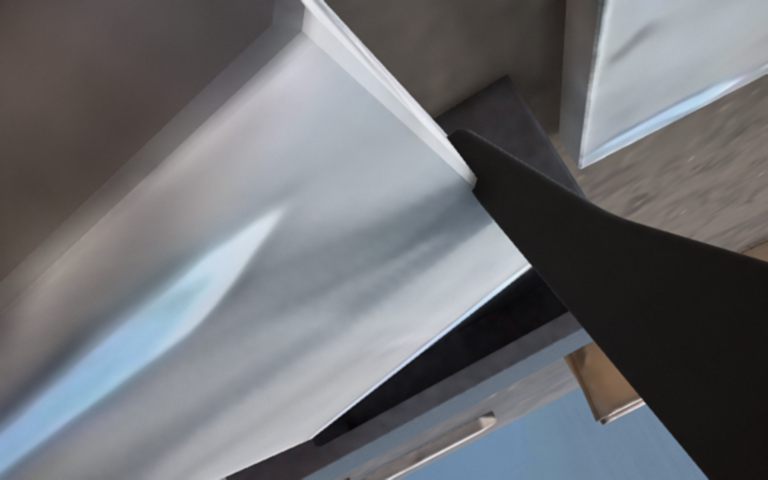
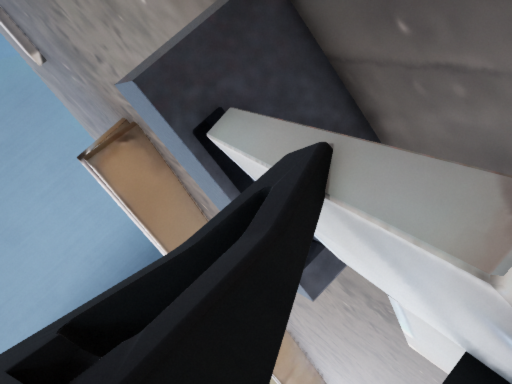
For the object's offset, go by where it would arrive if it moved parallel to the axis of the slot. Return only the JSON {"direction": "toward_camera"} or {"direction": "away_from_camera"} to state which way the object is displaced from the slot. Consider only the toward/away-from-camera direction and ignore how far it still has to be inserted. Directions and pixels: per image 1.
{"direction": "away_from_camera"}
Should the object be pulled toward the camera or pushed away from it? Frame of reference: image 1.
pulled
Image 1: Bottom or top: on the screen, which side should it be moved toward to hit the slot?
bottom
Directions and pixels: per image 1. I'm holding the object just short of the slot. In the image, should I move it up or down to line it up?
down
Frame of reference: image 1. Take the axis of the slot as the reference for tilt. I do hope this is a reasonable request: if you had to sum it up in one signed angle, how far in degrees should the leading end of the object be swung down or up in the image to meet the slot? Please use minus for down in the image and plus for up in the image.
-7°
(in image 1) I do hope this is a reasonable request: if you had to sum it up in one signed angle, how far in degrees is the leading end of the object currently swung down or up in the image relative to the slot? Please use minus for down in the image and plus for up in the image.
+7°
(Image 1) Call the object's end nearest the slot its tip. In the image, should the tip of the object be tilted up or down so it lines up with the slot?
down
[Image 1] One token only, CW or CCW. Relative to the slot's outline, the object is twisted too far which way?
CCW
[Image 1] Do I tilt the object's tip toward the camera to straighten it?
Yes.
